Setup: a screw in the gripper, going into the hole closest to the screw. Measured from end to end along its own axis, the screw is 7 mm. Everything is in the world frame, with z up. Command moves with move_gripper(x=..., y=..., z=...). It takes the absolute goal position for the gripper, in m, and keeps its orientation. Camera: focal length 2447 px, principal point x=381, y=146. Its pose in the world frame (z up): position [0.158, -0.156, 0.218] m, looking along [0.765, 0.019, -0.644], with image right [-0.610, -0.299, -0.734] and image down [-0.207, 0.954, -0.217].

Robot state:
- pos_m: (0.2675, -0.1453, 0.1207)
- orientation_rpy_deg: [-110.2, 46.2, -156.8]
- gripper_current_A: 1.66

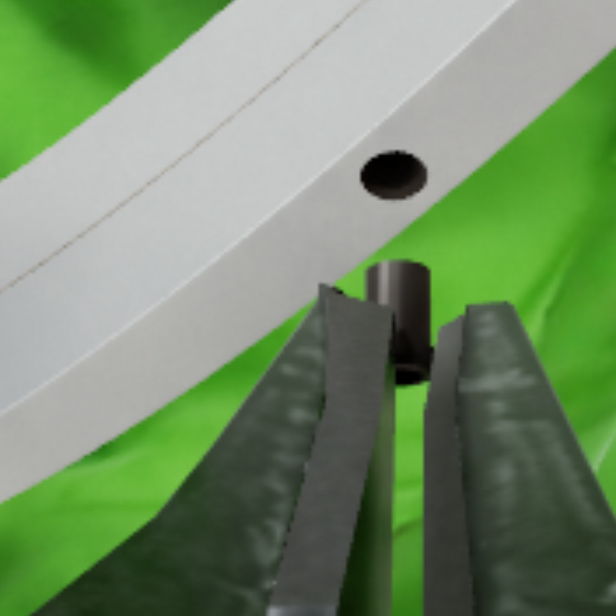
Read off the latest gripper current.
1.66 A
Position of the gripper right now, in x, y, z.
(0.2675, -0.1453, 0.1207)
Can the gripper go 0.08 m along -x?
move_gripper(x=0.1875, y=-0.1453, z=0.1207)
